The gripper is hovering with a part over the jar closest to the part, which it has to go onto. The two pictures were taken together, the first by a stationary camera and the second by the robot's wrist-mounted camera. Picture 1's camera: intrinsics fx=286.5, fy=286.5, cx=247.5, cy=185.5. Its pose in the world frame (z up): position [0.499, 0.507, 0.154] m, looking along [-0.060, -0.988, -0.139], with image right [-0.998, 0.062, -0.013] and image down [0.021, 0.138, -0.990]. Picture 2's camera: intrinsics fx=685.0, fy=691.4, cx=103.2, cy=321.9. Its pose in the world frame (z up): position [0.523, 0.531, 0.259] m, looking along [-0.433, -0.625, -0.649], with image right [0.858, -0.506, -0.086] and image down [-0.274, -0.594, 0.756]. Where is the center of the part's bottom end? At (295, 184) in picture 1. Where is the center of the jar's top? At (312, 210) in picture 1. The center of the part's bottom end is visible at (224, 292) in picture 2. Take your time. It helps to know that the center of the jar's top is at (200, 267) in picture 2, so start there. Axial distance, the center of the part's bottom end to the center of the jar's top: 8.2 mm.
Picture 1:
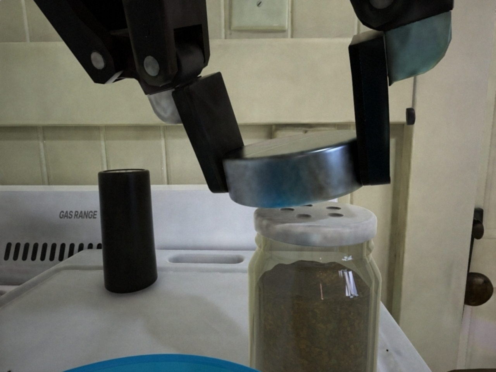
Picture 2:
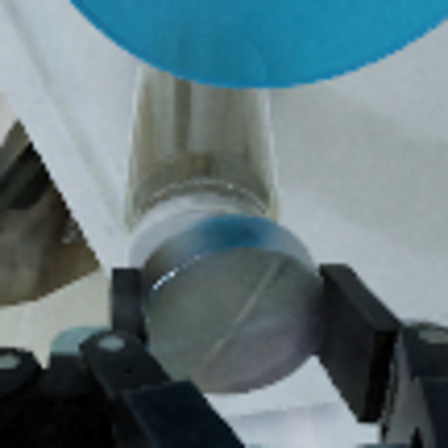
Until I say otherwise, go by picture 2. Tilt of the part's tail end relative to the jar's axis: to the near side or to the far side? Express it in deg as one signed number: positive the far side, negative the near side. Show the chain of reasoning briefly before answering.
If it were straight, the part would be seen about 47° from end-on
It's seen about 38° from end-on
Its tail end leans 47 - 38 = 9° to the near side, so its leading end points to the far side
Answer: -9

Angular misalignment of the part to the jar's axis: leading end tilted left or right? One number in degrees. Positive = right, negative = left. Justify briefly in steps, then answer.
Leading end at (224, 292)
10 mm back along its center line: (230, 318)
If it were straight, that would be at (225, 323)
The difference has a component of 5.2 px right
At about 4.29 px/mm, that's 5.2 / 4.29 = 1.2 mm
Its tail end leans asin(1.2 / 10) = 7° that way, so its leading end points left
Answer: -7

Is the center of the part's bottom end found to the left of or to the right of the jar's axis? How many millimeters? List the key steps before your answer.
Leading end at (224, 292), jar at (200, 267)
Gap along the axis ≈ 8.2 mm
Pushed straight on, it lands at (223, 268)
Its miss has a component of 22.3 px right
Scale that way ≈ 3.97 px/mm
Offset = 22.3 / 3.97 = 5.6 mm
Answer: 5.6 mm right
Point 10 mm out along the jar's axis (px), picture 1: (313, 180)
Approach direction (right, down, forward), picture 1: [0.01, 0.99, 0.14]
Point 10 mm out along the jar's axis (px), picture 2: (201, 296)
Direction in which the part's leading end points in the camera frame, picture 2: [-0.02, -0.64, 0.77]
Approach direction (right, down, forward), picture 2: [0.09, -0.76, 0.65]
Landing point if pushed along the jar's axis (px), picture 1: (295, 208)

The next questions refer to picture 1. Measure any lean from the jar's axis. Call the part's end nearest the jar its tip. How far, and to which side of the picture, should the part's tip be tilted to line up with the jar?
8° to the left

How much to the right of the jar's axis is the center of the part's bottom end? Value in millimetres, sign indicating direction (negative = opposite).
-5.4

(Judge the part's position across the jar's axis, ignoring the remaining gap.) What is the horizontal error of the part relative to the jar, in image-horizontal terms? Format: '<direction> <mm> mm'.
left 5.4 mm
